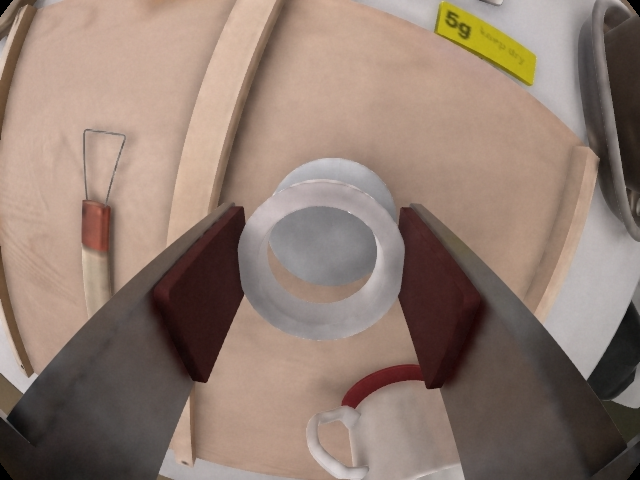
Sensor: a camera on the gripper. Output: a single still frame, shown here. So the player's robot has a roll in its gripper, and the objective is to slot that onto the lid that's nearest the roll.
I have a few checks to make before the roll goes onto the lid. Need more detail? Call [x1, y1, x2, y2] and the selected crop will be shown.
[150, 90, 430, 370]
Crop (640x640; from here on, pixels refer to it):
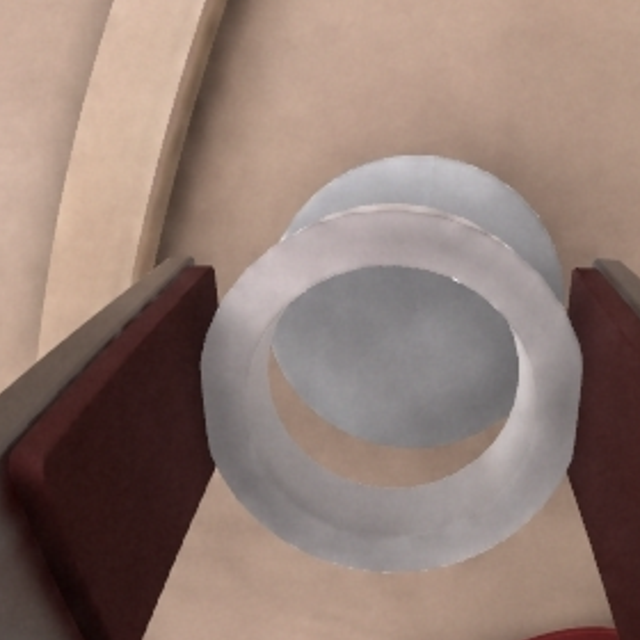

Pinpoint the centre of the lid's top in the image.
(419, 311)

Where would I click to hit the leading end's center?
(393, 375)

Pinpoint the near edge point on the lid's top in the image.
(378, 160)

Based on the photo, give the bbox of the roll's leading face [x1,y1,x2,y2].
[227, 204, 560, 519]

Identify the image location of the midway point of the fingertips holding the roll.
(392, 351)

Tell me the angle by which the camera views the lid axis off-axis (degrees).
14°

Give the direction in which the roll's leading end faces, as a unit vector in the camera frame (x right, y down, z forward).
[0.03, -0.28, 0.96]

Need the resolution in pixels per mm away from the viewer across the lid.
6.1

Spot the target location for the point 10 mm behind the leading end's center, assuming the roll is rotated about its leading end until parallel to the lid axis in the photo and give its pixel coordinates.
(397, 403)

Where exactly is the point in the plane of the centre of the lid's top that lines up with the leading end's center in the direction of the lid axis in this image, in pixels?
(387, 339)

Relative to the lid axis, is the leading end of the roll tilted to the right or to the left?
right

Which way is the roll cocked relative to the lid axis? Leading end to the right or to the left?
right

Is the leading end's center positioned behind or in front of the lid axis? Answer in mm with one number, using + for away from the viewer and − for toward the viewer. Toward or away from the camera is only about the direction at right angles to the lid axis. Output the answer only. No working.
3.1

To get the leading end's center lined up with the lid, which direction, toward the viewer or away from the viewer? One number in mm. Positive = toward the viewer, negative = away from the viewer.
3.1
